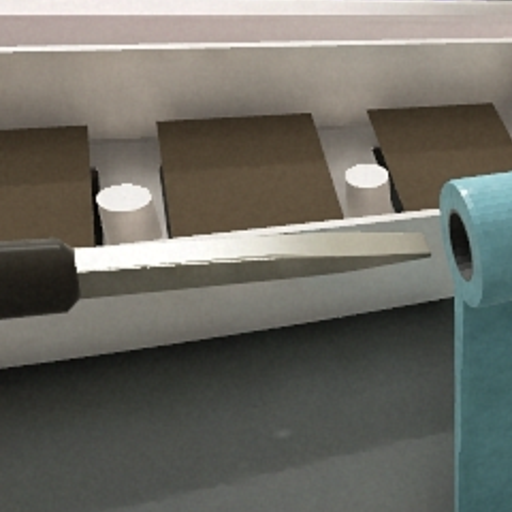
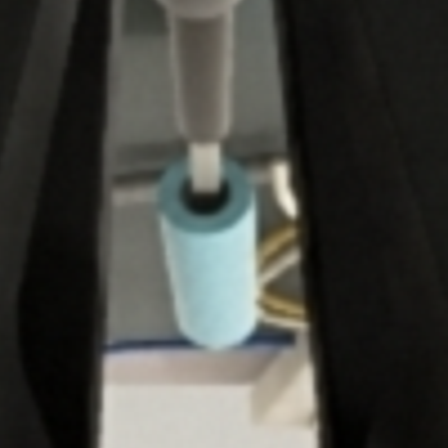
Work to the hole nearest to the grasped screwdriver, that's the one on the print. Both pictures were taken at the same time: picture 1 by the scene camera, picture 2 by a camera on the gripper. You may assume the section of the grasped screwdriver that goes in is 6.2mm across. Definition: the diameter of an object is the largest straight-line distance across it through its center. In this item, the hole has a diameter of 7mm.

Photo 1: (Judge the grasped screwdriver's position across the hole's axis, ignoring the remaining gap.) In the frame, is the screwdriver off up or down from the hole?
up
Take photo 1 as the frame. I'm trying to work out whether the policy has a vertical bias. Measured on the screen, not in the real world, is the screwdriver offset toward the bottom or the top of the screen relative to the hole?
Top
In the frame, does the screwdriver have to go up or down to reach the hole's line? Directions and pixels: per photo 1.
It has to go down in the frame.
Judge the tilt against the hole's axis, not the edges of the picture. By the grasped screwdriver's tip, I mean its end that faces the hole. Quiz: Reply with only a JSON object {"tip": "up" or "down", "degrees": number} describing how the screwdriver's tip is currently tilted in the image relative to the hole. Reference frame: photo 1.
{"tip": "down", "degrees": 5}
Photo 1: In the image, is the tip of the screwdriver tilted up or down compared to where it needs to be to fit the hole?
down
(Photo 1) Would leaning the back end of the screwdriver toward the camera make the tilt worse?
Yes
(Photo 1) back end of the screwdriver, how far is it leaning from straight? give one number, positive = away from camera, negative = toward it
-3°
